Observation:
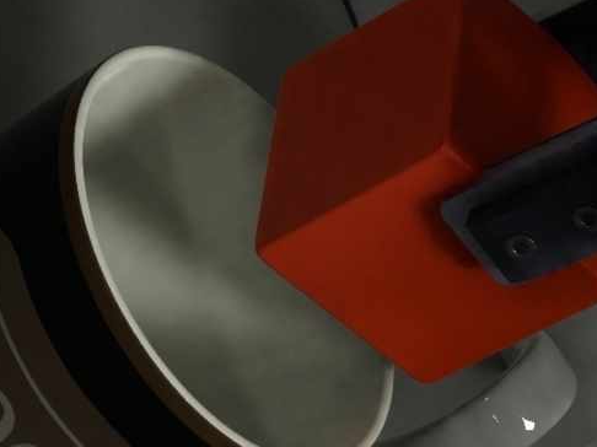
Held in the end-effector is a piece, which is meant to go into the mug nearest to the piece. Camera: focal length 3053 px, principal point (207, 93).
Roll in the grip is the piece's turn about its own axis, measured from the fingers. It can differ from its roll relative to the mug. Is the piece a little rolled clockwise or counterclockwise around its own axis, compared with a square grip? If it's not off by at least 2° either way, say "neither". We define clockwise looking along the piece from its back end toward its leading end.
counterclockwise

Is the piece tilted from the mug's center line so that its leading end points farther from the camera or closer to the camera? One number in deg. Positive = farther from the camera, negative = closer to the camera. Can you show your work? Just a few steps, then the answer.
Leading end at (352, 228)
30 mm back along its center line: (465, 168)
If it were straight, that would be at (470, 161)
The difference has a component of 6.0 px closer to the camera
At about 2.39 px/mm, that's 6.0 / 2.39 = 2.5 mm
Its back end leans asin(2.5 / 30) = 5° that way, so its leading end points farther from the camera
=> 5

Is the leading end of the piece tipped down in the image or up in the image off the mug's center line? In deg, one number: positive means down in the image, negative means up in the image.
-1

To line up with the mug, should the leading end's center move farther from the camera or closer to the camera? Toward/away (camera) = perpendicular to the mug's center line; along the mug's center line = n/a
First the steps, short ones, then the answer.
Leading end at (352, 228), mug at (240, 252)
Gap along the axis ≈ 8.6 mm
Pushed straight in, it lands at (319, 246)
Its miss has a component of 71.1 px farther from the camera
Scale that way ≈ 2.65 px/mm
Offset = 71.1 / 2.65 = 26.8 mm
=> closer
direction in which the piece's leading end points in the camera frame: [-0.70, 0.41, 0.58]
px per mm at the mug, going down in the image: 5.2
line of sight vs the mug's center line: 58°
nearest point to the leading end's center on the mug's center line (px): (274, 233)
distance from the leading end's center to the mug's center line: 27.6 mm
